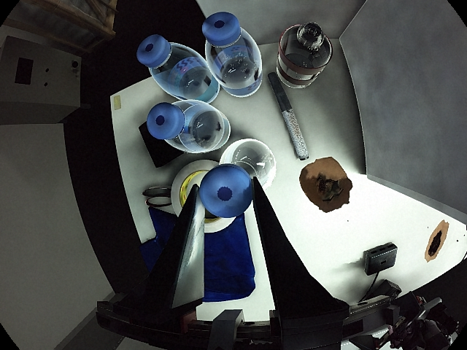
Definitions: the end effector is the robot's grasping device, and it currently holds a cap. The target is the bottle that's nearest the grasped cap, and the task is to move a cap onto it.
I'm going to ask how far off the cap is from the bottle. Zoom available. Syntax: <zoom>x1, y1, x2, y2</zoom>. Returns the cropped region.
<zoom>180, 130, 290, 240</zoom>
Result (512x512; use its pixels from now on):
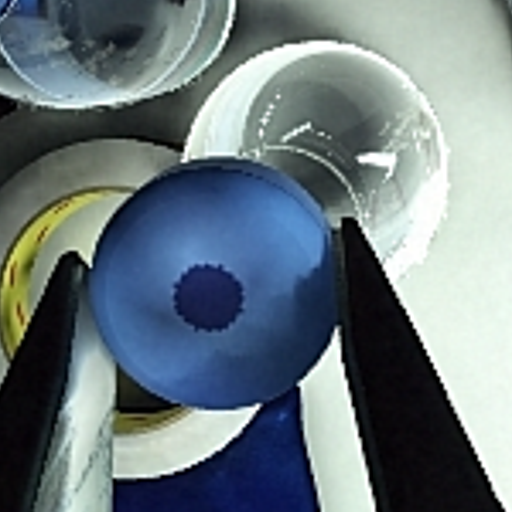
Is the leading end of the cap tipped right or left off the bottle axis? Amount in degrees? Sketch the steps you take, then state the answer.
Leading end at [223, 271]
10 mm back along its center line: [213, 293]
If it were straight, that would be at [208, 290]
The difference has a component of 5.1 px right
At about 7.93 px/mm, that's 5.1 / 7.93 = 0.6 mm
Its back end leans asin(0.6 / 10) = 3° that way, so its leading end points left
So: left, 3°
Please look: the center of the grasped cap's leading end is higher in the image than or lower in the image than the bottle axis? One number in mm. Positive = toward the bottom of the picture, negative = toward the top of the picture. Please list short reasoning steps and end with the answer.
Leading end at [223, 271], bottle at [285, 218]
Gap along the axis ≈ 38.5 mm
Pushed straight on, it lands at [264, 220]
Its miss has a component of 2.3 px toward the bottom of the picture
Scale that way ≈ 5.56 px/mm
Offset = 2.3 / 5.56 = 0.4 mm
So: 0.4
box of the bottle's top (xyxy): [197, 128, 376, 305]
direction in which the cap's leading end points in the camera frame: [0.10, -0.20, 0.97]
